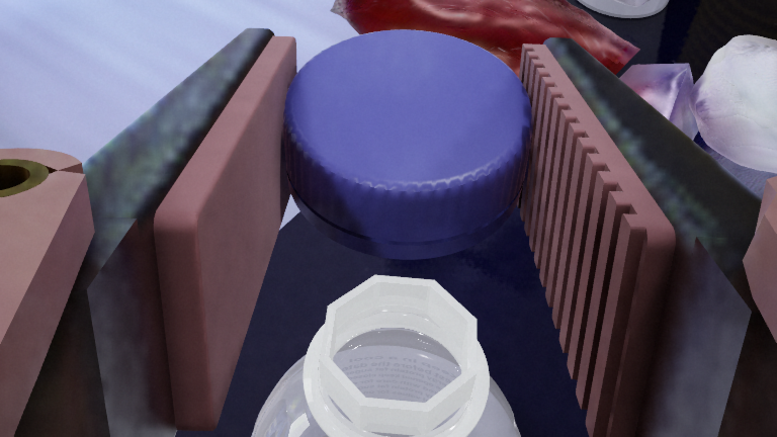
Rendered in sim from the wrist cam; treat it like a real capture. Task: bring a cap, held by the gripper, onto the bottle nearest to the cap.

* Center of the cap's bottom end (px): (405, 167)
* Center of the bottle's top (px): (400, 338)
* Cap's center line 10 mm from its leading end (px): (408, 110)
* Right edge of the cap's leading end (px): (522, 176)
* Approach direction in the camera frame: [-0.05, 0.66, 0.75]
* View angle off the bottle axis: 32 degrees
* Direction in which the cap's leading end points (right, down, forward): [-0.02, 0.66, 0.75]
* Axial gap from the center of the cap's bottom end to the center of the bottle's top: 31.2 mm
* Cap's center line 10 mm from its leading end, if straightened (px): (410, 110)
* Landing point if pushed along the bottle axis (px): (393, 301)
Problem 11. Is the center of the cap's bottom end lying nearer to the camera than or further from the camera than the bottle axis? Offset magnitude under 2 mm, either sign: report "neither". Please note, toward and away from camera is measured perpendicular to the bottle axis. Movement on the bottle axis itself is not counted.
Further
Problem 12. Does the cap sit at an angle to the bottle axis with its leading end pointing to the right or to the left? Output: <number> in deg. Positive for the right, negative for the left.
1
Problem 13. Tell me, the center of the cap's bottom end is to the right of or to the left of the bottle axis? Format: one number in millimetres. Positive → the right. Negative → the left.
-1.7
